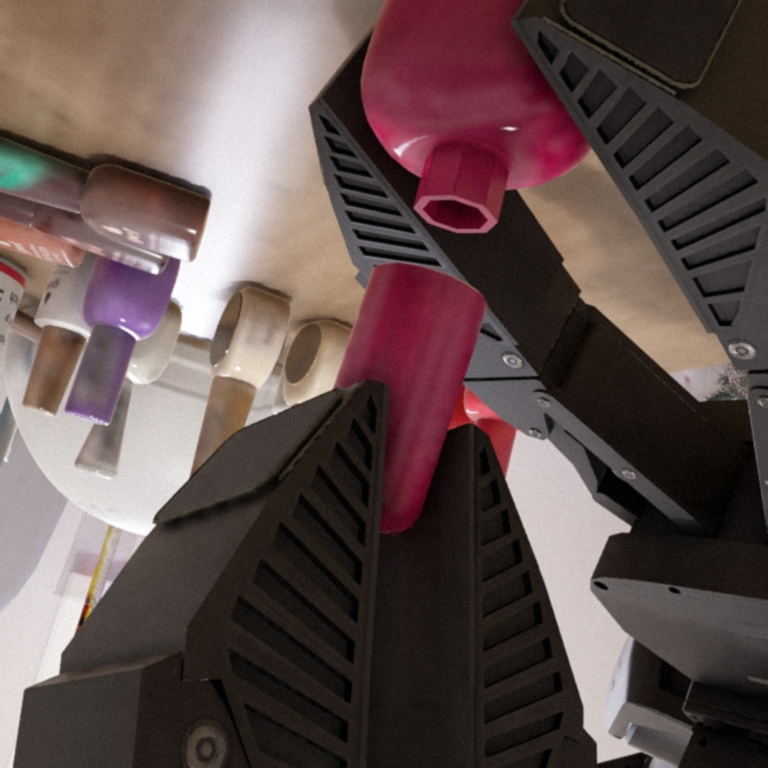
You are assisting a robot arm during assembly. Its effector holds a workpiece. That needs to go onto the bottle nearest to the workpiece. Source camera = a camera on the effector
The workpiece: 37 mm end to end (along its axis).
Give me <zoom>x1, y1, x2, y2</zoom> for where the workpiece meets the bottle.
<zoom>210, 80, 650, 520</zoom>
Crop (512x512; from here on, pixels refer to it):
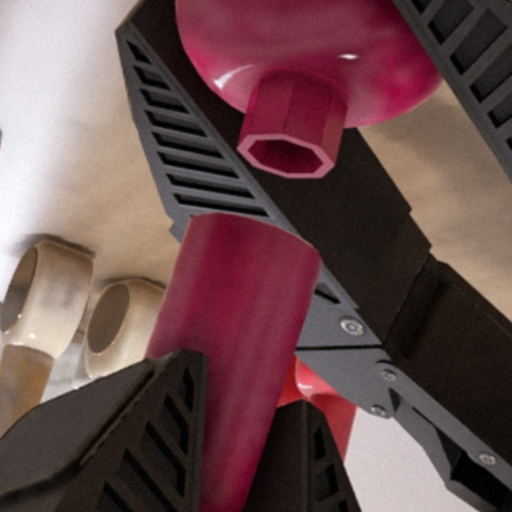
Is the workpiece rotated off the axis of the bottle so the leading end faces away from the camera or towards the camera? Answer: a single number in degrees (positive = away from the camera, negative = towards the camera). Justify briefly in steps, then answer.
Leading end at (257, 239)
10 mm back along its center line: (233, 312)
If it were straight, that would be at (238, 312)
The difference has a component of 1.6 px away from the camera
At about 2.19 px/mm, that's 1.6 / 2.19 = 0.7 mm
Its rear end leans asin(0.7 / 10) = 4° that way, so its leading end points towards the camera
Final answer: -4
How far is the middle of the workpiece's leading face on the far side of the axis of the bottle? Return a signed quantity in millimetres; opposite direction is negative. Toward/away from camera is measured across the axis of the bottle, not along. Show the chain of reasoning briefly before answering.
Leading end at (257, 239), bottle at (285, 157)
Gap along the axis ≈ 14.7 mm
Pushed straight on, it lands at (282, 136)
Its miss has a component of 19.9 px towards the camera
Scale that way ≈ 3.23 px/mm
Offset = 19.9 / 3.23 = 6.2 mm
Final answer: -6.2
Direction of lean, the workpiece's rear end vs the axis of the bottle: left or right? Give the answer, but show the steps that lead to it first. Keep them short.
Leading end at (257, 239)
10 mm back along its center line: (233, 312)
If it were straight, that would be at (238, 312)
The difference has a component of 5.7 px left
At about 7.95 px/mm, that's 5.7 / 7.95 = 0.7 mm
Its rear end leans asin(0.7 / 10) = 4° that way, so its leading end points right
Final answer: left
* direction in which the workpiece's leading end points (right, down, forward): [0.31, -0.94, 0.16]
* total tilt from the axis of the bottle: 6°
